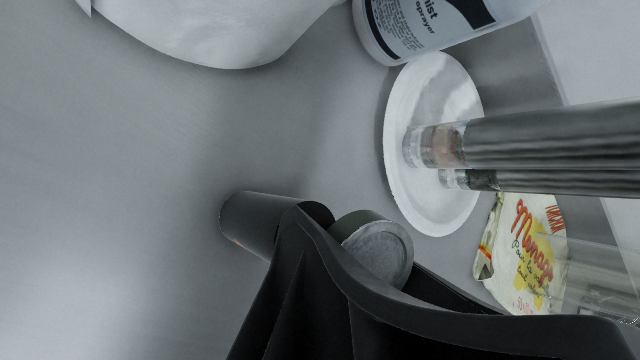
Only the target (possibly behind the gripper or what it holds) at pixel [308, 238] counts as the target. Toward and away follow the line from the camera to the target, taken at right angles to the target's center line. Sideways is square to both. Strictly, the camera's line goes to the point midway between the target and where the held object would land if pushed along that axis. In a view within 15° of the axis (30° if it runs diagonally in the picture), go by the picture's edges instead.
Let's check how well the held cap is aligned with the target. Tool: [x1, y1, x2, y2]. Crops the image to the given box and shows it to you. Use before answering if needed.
[220, 140, 440, 360]
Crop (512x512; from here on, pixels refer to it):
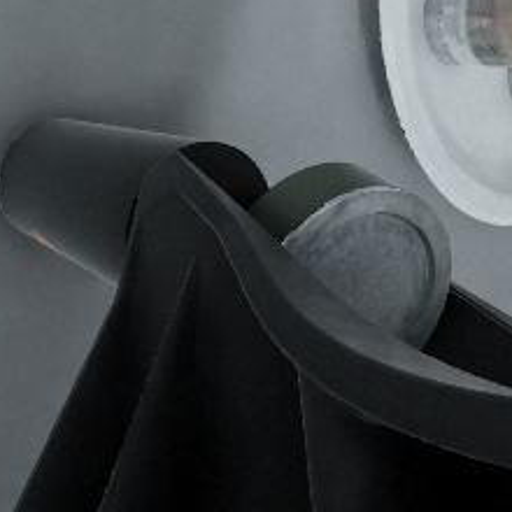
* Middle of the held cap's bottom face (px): [317, 266]
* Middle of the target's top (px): [205, 229]
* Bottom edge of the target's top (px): [175, 318]
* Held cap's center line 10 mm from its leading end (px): [349, 294]
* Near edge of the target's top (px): [131, 204]
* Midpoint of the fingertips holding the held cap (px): [240, 188]
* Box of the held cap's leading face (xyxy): [217, 162, 404, 365]
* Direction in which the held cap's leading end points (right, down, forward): [-0.44, -0.24, 0.86]
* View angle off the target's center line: 36°
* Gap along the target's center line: 36.3 mm
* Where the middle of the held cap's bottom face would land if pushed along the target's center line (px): [205, 228]
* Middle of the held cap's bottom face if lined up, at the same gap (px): [316, 268]
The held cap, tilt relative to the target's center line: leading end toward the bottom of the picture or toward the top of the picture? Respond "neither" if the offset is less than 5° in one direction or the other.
Up
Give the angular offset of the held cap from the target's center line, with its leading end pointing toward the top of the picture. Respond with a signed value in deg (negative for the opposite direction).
15
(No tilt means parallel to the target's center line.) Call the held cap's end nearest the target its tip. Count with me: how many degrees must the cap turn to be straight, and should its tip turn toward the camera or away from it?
4 degrees, toward the camera.
